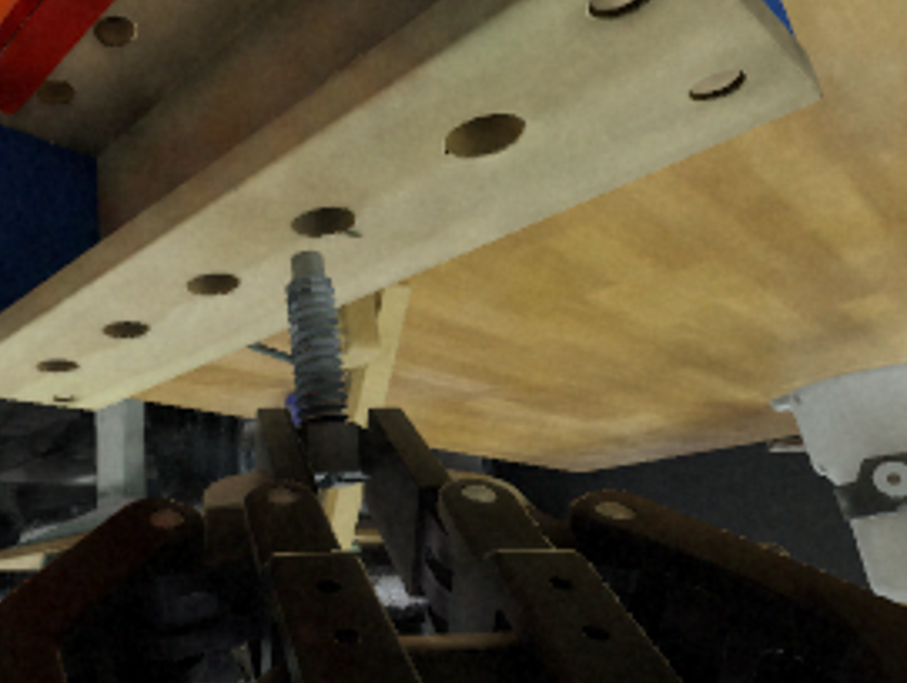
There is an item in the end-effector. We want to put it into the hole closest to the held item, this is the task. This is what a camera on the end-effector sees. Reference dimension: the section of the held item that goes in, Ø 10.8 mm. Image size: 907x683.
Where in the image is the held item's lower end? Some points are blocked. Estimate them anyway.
(306, 256)
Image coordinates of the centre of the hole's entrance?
(323, 223)
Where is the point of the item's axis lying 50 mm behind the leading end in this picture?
(328, 475)
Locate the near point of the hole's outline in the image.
(322, 208)
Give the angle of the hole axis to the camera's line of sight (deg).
63°
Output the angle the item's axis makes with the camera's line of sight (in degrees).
65°
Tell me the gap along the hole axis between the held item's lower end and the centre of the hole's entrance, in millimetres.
6.6 mm
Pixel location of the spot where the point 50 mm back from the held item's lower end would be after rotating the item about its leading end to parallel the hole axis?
(331, 475)
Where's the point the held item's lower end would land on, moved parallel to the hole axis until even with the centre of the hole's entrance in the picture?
(303, 230)
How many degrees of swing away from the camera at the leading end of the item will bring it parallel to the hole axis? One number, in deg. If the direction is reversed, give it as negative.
-1
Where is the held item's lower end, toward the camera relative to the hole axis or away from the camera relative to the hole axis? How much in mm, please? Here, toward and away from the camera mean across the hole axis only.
away, 2.1 mm
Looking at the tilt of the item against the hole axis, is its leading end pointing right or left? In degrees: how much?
right, 1°
